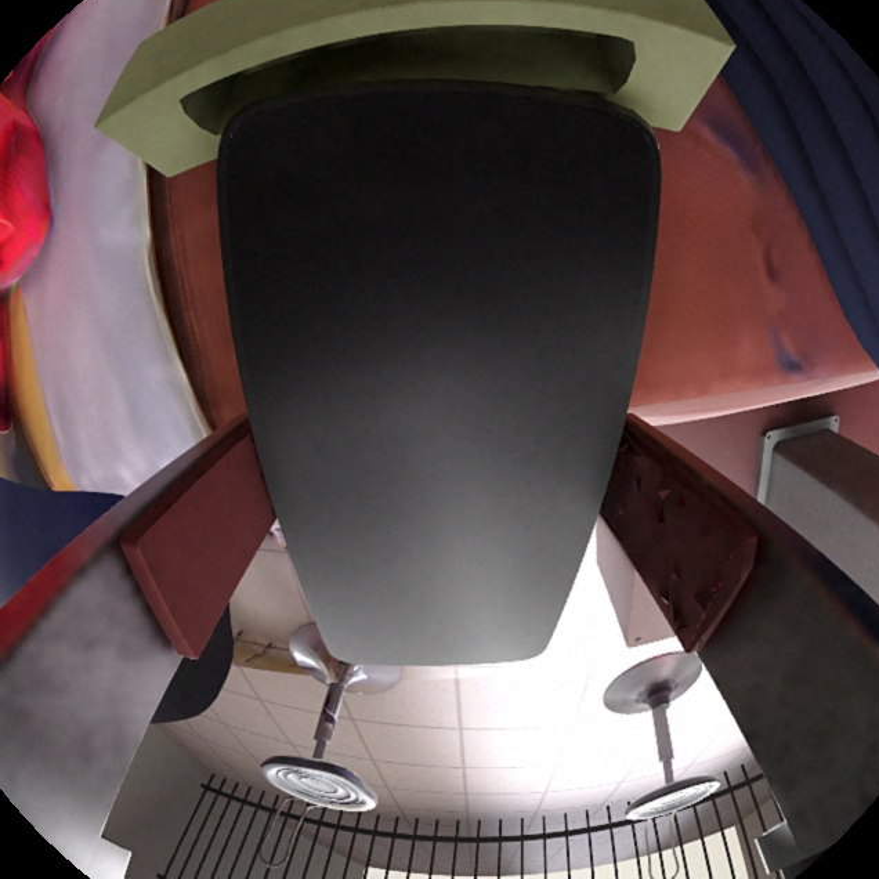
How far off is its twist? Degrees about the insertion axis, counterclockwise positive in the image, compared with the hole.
-8

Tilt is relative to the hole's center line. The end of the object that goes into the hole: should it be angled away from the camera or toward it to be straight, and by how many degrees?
Away from the camera, 27°

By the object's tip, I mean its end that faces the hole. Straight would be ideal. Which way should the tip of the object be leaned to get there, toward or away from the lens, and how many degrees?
Away from the lens, 27°

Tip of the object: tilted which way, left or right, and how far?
2° to the left

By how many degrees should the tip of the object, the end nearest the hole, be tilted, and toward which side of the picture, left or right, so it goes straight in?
2° to the right

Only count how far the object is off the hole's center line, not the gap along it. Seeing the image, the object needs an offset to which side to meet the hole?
The left

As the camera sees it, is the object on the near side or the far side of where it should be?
the far side

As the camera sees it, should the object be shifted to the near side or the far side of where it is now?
the near side

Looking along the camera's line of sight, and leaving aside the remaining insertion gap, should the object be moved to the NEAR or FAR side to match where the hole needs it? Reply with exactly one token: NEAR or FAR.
NEAR
